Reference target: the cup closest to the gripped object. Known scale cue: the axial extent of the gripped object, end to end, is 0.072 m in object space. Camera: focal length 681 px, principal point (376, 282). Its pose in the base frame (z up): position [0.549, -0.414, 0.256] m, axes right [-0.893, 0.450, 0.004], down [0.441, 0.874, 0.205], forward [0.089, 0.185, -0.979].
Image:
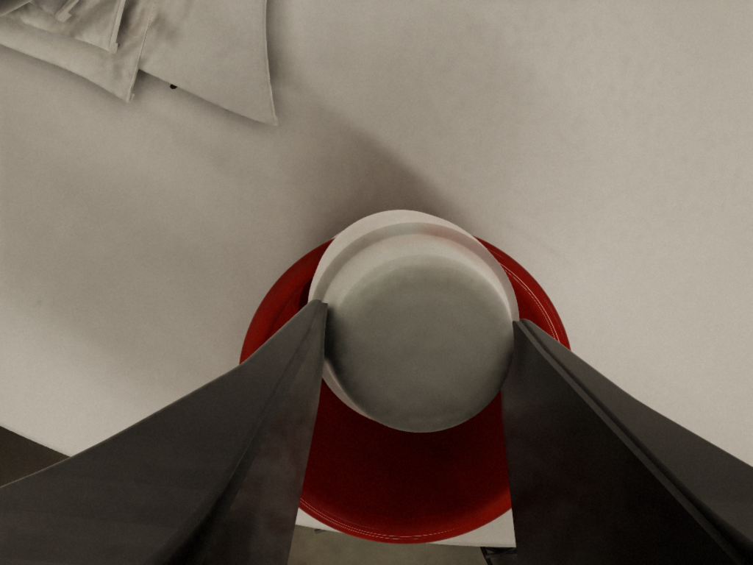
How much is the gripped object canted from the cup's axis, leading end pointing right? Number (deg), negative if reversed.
-0.6
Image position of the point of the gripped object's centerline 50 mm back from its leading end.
(412, 352)
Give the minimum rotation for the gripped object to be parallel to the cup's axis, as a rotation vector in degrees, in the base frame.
[-1, 1, 0]
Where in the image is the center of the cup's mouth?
(408, 393)
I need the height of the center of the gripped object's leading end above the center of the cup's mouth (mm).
3 mm
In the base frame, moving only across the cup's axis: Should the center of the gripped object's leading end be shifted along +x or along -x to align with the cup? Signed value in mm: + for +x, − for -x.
10
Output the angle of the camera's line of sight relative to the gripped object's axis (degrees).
12.1°
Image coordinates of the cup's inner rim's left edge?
(256, 414)
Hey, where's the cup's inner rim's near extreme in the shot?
(385, 242)
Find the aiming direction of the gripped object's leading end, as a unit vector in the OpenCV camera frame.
[-0.01, -0.18, 0.98]
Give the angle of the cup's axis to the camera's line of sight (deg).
21.2°
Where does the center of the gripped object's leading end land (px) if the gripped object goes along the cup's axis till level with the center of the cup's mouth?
(399, 294)
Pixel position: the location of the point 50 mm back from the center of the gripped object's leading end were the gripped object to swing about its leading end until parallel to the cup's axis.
(410, 358)
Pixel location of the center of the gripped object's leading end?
(400, 297)
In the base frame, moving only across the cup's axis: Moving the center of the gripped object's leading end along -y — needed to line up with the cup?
no
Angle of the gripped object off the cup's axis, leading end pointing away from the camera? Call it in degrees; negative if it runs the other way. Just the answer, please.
1.2
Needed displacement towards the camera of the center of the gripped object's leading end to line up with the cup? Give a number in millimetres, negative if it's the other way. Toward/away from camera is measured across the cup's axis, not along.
-27
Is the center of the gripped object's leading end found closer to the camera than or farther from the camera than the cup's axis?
closer
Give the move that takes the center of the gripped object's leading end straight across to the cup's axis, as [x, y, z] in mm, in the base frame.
[10.0, 25.5, 0.0]
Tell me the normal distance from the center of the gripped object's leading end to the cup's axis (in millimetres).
27 mm
